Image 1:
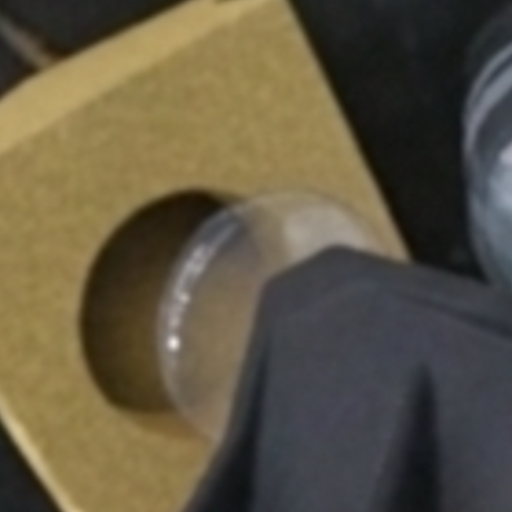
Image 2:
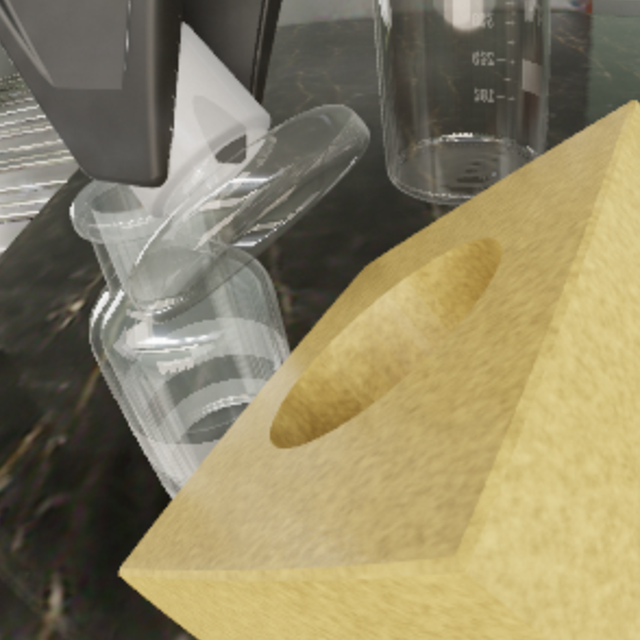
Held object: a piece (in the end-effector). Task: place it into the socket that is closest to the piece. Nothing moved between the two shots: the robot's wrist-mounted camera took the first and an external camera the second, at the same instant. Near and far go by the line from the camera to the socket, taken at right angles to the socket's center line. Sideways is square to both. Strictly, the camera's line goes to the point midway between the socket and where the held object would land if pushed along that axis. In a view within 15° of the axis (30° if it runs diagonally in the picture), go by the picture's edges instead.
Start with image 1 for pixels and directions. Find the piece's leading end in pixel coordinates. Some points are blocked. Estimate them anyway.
(274, 323)
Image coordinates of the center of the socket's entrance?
(201, 316)
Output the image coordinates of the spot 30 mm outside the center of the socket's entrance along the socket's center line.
(289, 352)
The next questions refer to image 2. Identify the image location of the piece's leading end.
(265, 233)
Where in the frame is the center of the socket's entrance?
(379, 336)
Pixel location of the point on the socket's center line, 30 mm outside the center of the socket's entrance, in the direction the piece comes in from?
(230, 160)
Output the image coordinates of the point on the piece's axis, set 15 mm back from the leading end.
(195, 148)
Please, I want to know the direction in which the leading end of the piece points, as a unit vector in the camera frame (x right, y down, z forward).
[0.64, 0.76, 0.16]
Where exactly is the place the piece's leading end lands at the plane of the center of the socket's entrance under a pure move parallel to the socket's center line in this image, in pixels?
(362, 346)
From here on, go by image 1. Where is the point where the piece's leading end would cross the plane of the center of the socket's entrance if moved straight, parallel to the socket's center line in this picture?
(217, 302)
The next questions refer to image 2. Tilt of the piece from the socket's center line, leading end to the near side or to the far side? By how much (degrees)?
Near side, 6°
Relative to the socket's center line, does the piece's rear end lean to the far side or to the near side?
Far side
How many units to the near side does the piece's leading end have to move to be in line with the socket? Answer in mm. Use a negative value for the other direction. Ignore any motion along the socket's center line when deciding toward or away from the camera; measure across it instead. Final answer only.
+2
